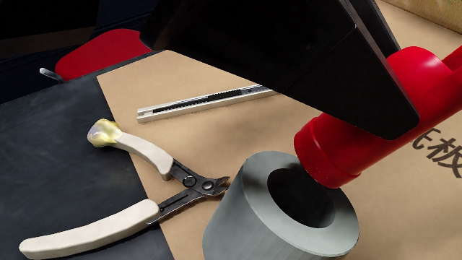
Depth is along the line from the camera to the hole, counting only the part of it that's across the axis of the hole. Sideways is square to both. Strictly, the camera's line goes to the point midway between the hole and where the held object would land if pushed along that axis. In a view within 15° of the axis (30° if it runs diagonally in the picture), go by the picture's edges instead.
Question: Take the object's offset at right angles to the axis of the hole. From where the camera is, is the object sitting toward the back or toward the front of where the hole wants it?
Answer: back
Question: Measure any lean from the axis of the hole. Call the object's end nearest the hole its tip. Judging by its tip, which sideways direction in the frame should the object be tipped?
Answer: Right
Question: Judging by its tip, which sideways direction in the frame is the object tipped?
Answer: Left
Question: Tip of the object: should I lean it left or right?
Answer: Right.
